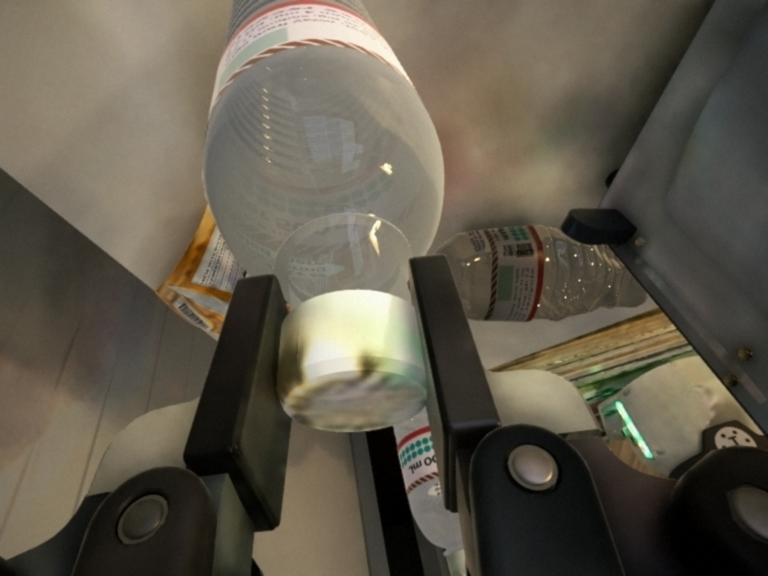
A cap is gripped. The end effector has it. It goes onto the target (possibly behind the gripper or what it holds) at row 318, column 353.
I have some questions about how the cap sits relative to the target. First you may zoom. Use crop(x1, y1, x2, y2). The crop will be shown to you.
crop(230, 190, 480, 440)
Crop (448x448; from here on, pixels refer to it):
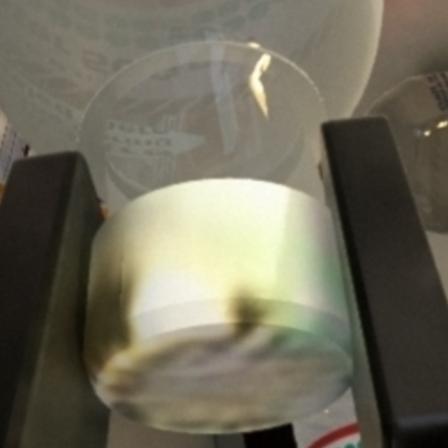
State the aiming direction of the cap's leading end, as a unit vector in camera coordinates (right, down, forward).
[-0.08, -0.77, 0.63]
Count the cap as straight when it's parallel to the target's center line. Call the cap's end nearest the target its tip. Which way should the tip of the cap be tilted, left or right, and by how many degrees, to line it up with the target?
Left, 6.7 degrees
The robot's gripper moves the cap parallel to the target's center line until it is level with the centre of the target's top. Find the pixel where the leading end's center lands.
(217, 232)
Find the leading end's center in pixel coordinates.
(222, 259)
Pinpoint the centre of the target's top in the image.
(221, 231)
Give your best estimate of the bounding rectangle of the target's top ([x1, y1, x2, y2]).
[108, 150, 329, 296]
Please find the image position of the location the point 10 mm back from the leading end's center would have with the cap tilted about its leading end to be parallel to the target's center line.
(236, 340)
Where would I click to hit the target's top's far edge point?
(233, 294)
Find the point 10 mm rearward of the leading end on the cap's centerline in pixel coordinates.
(225, 345)
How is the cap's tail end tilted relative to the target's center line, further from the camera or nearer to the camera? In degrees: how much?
4.1° further
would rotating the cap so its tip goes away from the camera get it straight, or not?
yes
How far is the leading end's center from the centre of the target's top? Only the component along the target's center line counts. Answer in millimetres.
4 mm
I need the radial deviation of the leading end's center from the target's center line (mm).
1
